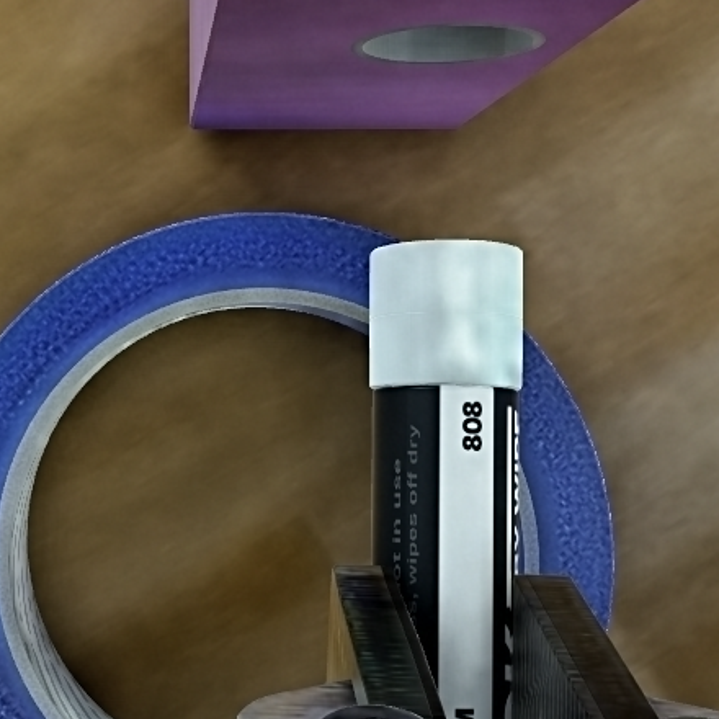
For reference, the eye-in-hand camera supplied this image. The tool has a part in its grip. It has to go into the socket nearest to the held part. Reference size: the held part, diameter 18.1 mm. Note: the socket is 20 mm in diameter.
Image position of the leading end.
(445, 251)

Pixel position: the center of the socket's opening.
(446, 45)

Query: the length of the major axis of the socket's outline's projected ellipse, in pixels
171 px

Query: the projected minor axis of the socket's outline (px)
35 px

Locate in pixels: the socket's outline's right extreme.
(533, 41)

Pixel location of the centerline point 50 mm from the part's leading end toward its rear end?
(443, 668)

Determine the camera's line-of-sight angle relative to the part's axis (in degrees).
81°

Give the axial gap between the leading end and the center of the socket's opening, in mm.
24 mm

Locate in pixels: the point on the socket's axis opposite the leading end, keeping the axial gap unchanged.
(446, 250)

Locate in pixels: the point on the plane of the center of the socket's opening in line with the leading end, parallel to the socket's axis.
(445, 49)

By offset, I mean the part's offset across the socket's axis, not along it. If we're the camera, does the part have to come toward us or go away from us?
toward us

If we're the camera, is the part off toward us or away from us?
away from us

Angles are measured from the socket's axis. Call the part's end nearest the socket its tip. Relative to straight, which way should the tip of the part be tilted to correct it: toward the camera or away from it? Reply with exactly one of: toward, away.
toward
